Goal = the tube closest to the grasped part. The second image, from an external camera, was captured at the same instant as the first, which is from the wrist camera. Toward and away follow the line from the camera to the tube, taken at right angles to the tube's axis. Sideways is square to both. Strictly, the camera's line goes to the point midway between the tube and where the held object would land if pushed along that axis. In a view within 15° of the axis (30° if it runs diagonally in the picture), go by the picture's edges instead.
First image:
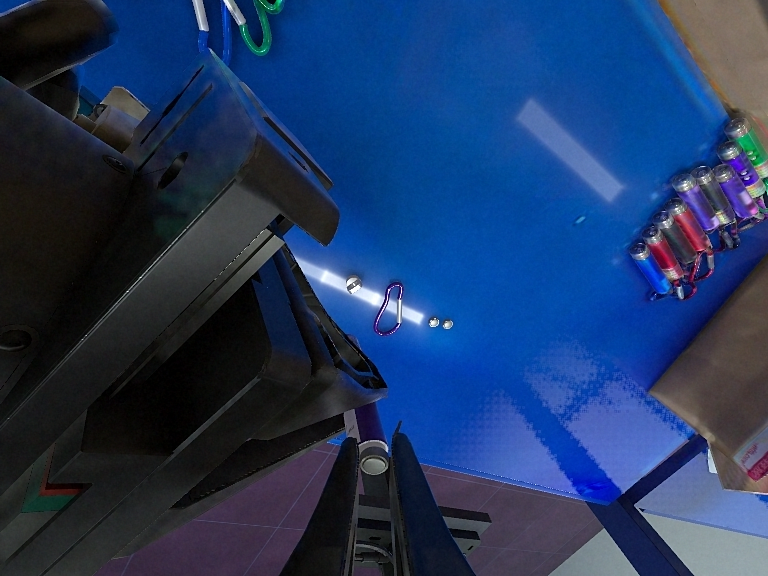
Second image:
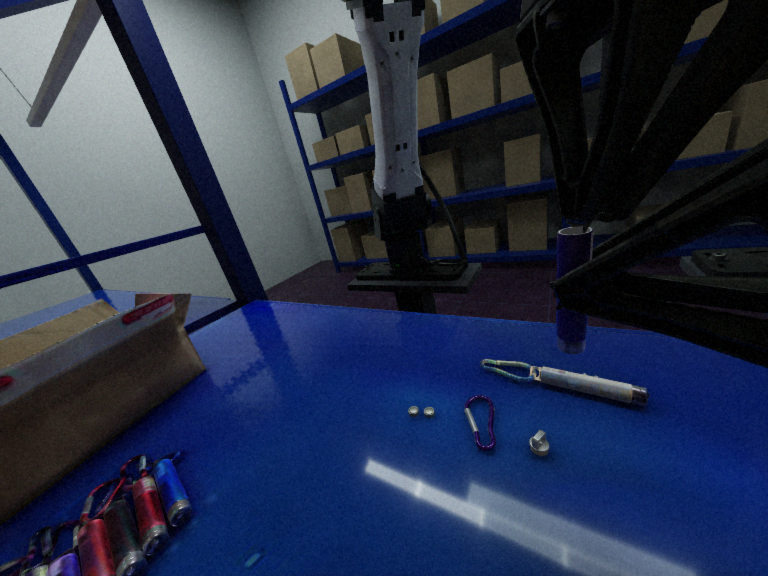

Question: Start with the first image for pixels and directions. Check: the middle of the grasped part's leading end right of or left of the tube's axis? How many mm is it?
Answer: Right, 1.1 mm

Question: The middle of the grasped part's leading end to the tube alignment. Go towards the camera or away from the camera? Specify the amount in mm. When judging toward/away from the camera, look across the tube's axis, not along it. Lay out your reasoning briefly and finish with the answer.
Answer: The first image: leading end at [374, 456], tube at [369, 453]
The second image: leading end at [584, 219], tube at [574, 230]
Let g be the gap along the axis, d the offset away from the first image's camera, and s the offset to the right in the first image
s ≈ 1.1 mm
In the first image it looks 1.2 mm out along the axis: 0.81 g + 0.58 d = 1.2
In the second image it looks 3.2 mm across the axis (right is positive): -0.65 d - 0.76 s = 3.2
Solving: g = 5.9 mm, d = -6.2 mm
Answer: Away, 6.2 mm

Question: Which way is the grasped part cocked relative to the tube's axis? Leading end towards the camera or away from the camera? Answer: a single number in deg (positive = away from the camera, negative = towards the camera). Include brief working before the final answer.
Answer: Leading end at [374, 456]
10 mm back along its center line: [373, 487]
If it were straight, that would be at [381, 488]
The difference has a component of 2.0 px towards the camera
At about 2.15 px/mm, that's 2.0 / 2.15 = 0.9 mm
Its rear end leans asin(0.9 / 10) = 5° that way, so its leading end points away from the camera
Answer: 5
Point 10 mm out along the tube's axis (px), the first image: [375, 482]
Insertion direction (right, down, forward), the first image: [-0.22, -0.44, 0.87]
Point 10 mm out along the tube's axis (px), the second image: [575, 207]
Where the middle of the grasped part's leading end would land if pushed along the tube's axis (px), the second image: [584, 233]
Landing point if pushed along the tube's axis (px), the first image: [370, 439]
